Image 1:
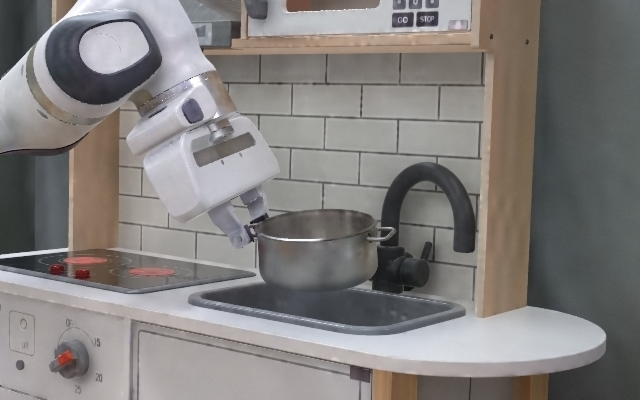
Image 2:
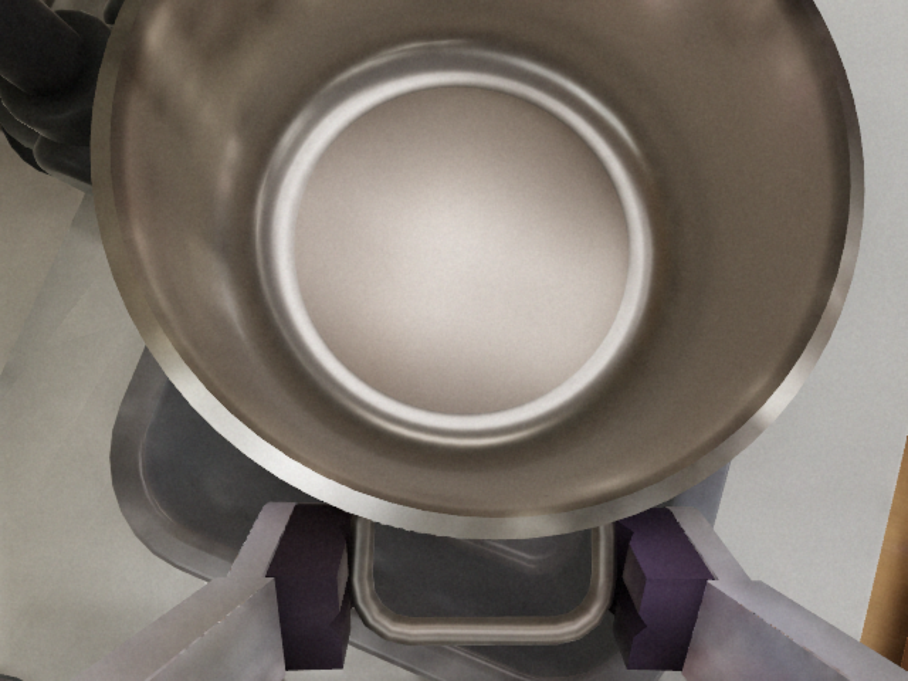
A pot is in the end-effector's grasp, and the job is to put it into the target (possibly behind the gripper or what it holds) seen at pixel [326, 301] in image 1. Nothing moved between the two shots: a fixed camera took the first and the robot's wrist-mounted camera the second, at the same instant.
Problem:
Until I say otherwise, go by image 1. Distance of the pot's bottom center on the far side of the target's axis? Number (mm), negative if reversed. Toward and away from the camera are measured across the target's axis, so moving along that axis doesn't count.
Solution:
1.3
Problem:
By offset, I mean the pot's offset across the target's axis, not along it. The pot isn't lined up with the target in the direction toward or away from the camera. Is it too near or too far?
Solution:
Too far
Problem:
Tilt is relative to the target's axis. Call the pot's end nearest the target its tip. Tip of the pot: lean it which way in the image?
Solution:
Left
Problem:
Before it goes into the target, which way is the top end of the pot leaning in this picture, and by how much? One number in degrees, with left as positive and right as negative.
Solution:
5°
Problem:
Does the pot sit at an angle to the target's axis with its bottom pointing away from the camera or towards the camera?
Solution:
away
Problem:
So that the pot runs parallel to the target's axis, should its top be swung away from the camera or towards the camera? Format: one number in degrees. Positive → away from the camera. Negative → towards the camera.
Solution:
9
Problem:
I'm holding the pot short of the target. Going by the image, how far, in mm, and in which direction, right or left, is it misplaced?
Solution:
7.4 mm, left
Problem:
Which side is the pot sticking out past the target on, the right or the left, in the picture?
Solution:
left
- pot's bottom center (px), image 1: (319, 277)
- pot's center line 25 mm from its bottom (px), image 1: (317, 253)
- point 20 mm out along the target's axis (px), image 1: (326, 281)
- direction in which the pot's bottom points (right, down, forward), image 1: [0.06, 0.97, 0.23]
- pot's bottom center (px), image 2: (465, 245)
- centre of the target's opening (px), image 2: (467, 248)
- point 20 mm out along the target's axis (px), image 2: (462, 223)
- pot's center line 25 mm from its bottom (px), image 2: (476, 209)
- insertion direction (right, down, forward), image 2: [0.10, 0.16, 0.98]
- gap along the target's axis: 22.9 mm
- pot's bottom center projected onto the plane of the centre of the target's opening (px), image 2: (470, 270)
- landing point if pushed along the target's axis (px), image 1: (318, 300)
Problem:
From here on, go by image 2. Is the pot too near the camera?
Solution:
Yes
